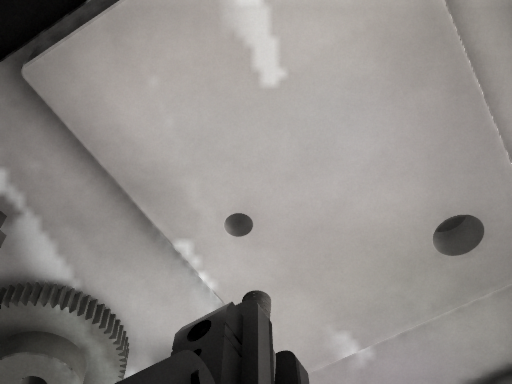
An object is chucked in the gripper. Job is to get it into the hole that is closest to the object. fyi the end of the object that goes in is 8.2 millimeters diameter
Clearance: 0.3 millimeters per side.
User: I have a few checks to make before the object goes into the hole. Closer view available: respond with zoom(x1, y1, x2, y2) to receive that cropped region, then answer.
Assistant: zoom(170, 190, 330, 350)
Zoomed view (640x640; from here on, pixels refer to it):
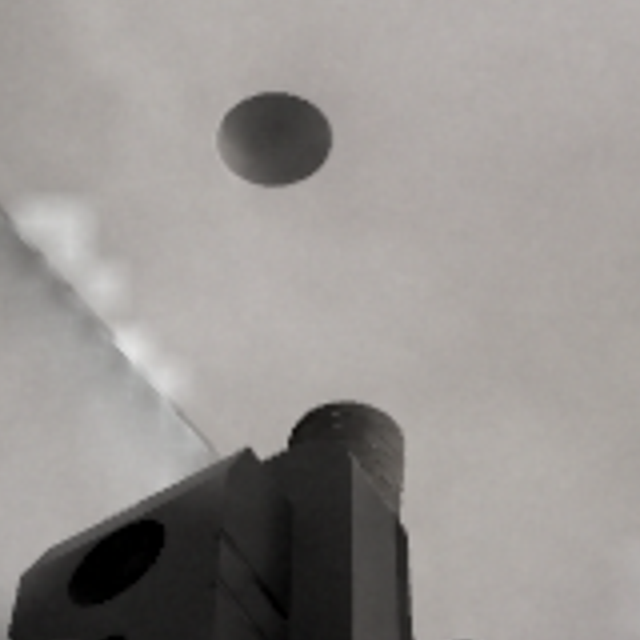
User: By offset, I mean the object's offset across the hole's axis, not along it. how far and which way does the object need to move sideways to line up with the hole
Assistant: 4.1 mm left
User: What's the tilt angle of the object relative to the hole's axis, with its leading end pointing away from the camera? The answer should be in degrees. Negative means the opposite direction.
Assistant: +3
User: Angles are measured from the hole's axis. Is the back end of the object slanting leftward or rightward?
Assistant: It slants leftward.
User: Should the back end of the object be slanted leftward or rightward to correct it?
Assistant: It should be slanted rightward.
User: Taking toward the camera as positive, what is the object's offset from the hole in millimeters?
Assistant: -5.2 mm
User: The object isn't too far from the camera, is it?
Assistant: Yes, it is.
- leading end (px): [347, 446]
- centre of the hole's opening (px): [273, 141]
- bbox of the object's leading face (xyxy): [289, 400, 405, 490]
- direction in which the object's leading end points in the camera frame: [0.08, -0.50, 0.86]
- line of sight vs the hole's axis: 36°
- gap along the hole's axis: 29.7 mm
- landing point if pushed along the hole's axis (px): [328, 190]
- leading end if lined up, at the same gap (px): [284, 393]
